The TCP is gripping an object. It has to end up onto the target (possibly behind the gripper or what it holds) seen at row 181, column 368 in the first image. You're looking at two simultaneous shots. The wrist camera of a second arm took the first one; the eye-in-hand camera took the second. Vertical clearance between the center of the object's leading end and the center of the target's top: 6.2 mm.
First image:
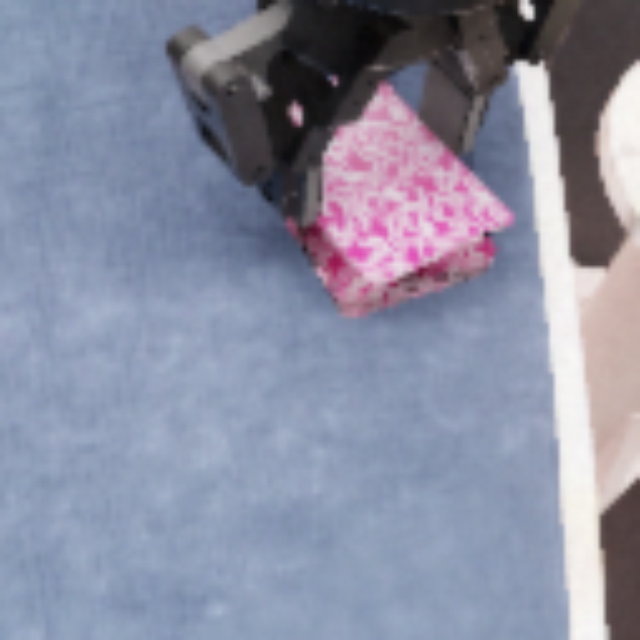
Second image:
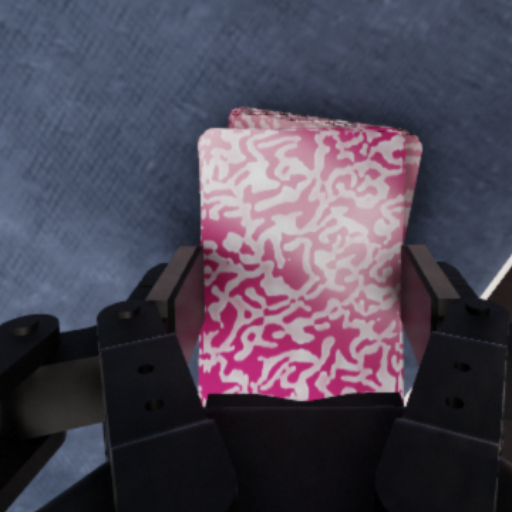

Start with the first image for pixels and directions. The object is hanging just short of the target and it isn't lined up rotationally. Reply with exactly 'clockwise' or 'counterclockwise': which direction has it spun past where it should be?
counterclockwise
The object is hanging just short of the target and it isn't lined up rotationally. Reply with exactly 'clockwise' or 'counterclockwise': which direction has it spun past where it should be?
counterclockwise
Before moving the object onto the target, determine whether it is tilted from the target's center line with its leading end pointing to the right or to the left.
Right
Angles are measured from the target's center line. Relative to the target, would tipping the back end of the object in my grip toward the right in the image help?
Yes
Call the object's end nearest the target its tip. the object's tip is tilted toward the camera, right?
yes
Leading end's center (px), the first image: (370, 174)
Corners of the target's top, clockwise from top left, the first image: (237, 116), (385, 75), (501, 254), (349, 301)
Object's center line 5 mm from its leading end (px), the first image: (371, 165)
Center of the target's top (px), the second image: (306, 263)
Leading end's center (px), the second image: (305, 274)
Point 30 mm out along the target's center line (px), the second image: (309, 316)
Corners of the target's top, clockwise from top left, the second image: (229, 111), (425, 139), (374, 398), (196, 376)
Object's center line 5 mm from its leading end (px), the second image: (305, 280)
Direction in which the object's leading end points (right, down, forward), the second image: [-0.01, -0.06, 1.00]
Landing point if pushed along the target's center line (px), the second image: (304, 264)
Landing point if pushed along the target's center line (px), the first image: (368, 183)
